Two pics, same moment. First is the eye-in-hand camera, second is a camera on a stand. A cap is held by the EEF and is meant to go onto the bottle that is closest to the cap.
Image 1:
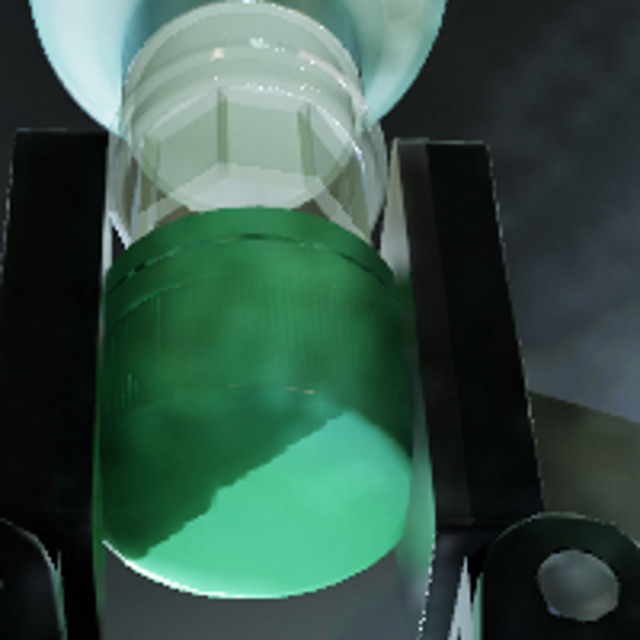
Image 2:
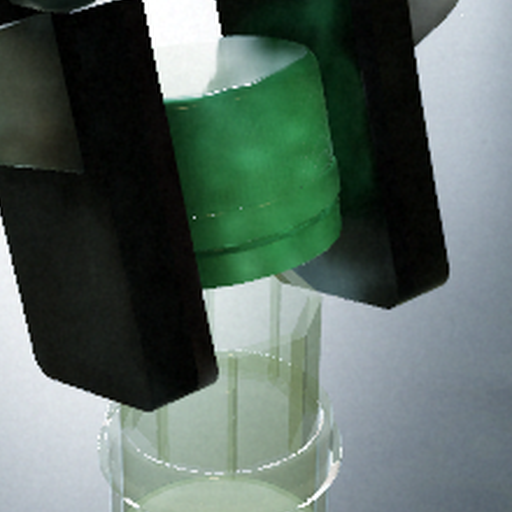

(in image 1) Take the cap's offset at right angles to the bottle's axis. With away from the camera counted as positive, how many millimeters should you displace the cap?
-0.6 mm

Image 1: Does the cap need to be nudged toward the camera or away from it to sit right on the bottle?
Toward it

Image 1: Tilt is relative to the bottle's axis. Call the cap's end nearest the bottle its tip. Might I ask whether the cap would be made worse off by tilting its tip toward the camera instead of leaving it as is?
Yes
